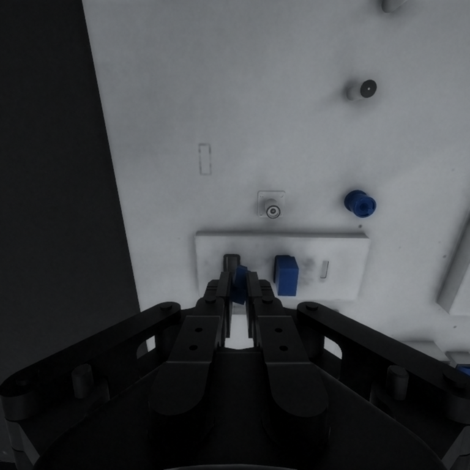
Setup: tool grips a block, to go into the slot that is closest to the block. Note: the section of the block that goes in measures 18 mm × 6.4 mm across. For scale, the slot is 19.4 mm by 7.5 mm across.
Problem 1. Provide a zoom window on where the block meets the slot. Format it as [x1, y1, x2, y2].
[200, 240, 300, 340]
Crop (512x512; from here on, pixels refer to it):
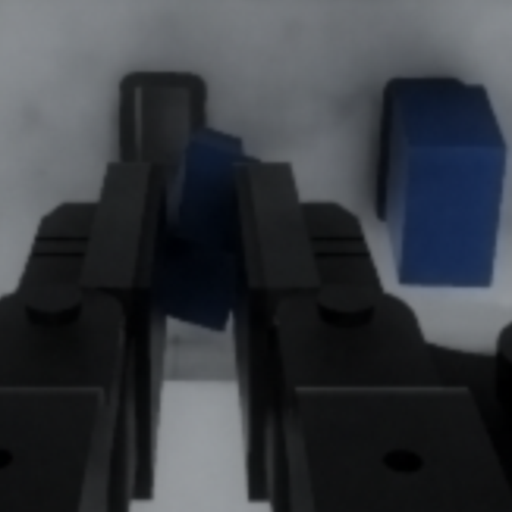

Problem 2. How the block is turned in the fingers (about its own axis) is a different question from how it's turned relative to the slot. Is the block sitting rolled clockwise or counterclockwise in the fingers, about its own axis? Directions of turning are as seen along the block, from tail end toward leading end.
clockwise

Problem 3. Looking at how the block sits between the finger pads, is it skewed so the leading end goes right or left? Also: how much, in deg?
0°

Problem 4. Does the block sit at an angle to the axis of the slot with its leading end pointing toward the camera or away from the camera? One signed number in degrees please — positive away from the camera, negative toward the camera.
+10

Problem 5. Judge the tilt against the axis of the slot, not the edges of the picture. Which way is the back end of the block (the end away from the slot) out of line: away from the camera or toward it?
Toward it

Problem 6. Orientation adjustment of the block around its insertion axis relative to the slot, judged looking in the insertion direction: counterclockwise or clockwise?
counterclockwise

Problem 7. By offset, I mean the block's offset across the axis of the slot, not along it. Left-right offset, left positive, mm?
-5.2 mm

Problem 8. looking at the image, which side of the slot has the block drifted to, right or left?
right
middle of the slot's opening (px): [163, 148]
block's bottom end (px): [198, 191]
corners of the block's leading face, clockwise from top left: [196, 124], [242, 138], [201, 257], [155, 244]
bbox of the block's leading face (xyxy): [155, 124, 242, 257]
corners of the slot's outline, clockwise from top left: [134, 86], [190, 87], [190, 208], [136, 207]
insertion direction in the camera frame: [0.03, -0.40, 0.91]
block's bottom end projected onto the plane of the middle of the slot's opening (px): [199, 162]
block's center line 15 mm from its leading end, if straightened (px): [196, 259]
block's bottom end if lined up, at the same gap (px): [160, 177]
